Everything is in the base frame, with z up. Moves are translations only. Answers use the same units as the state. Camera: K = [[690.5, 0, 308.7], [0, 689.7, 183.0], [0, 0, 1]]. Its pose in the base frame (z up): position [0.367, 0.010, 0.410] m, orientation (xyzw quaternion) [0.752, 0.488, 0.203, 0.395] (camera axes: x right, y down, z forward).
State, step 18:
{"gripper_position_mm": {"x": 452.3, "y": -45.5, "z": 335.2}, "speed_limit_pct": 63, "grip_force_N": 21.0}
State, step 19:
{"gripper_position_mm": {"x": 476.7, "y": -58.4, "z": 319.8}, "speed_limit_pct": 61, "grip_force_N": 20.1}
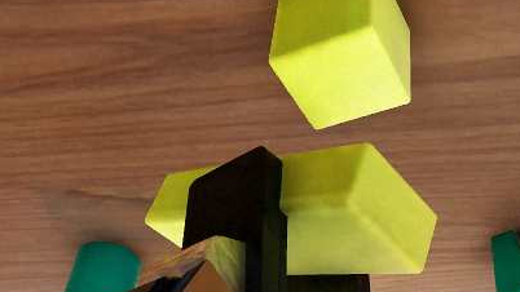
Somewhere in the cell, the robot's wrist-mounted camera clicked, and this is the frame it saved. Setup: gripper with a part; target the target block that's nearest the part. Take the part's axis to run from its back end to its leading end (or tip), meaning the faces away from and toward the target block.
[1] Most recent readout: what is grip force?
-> 20.1 N
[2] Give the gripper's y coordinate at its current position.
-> -58.4 mm
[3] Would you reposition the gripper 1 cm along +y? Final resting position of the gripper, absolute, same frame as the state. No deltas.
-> {"x": 476.7, "y": -48.4, "z": 319.8}
